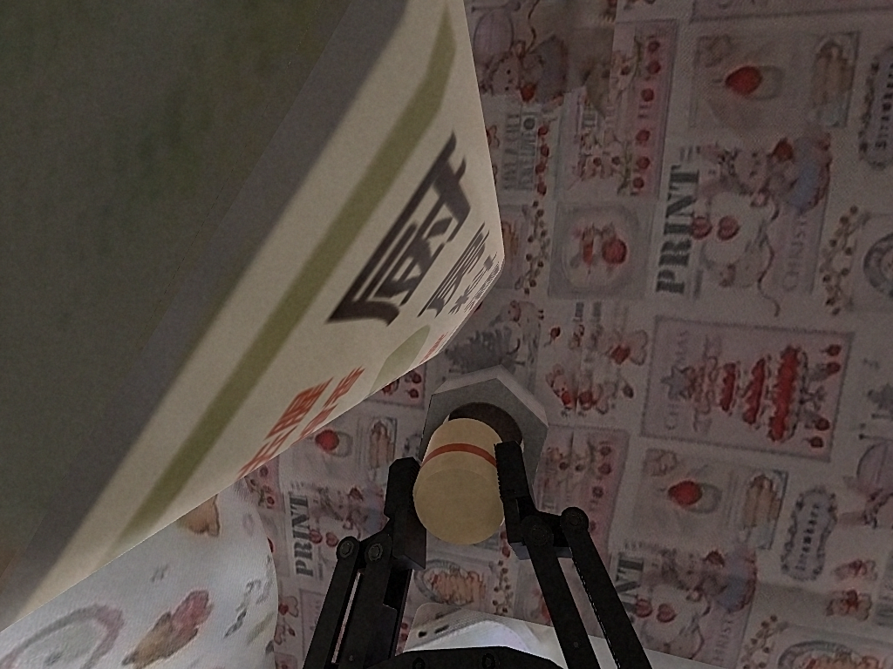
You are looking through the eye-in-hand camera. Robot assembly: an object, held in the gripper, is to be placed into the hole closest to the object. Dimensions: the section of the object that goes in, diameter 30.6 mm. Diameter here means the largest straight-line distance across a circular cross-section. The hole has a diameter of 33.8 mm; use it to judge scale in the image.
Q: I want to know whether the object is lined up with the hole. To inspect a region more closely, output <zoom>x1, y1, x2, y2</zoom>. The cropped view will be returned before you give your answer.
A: <zoom>380, 340, 580, 540</zoom>
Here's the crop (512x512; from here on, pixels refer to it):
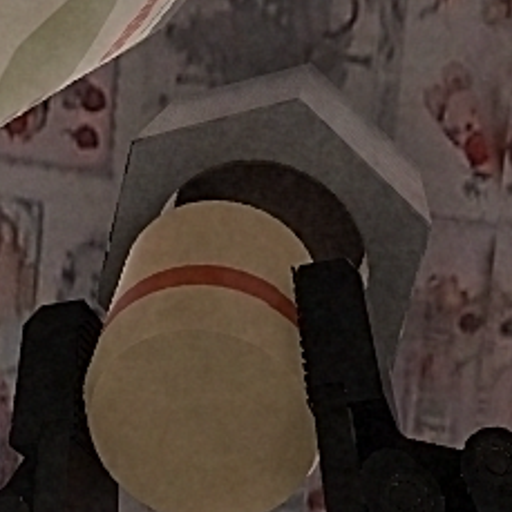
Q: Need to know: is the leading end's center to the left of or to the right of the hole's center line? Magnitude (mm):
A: Left, 4.1 mm
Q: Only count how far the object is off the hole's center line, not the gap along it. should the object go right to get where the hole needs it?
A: yes
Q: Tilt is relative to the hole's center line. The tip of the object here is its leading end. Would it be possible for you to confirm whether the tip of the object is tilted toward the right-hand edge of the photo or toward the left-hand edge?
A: It is tilted toward the left-hand edge.
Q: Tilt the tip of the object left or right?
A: Right
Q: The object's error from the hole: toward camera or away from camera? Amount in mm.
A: Away from camera, 4.3 mm.
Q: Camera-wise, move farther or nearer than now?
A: Nearer
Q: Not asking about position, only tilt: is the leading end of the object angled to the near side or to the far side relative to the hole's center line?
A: Near side
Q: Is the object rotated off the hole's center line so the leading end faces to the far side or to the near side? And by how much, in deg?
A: Near side, 9°
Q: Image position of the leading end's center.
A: [220, 288]
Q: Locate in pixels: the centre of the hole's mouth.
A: [256, 265]
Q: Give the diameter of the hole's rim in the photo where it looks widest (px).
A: 222 px
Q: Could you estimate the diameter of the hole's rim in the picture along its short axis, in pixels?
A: 205 px
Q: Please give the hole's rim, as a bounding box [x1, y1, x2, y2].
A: [150, 159, 367, 370]
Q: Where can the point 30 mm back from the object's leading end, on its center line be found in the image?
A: [201, 423]
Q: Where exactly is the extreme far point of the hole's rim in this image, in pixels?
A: [223, 363]
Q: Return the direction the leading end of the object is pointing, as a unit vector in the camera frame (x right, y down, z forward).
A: [0.13, -0.25, 0.96]
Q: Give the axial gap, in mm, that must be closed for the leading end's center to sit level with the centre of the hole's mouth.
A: 3.1 mm
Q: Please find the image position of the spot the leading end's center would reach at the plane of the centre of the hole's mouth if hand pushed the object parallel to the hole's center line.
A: [223, 281]
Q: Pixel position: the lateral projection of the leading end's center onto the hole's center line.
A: [254, 273]
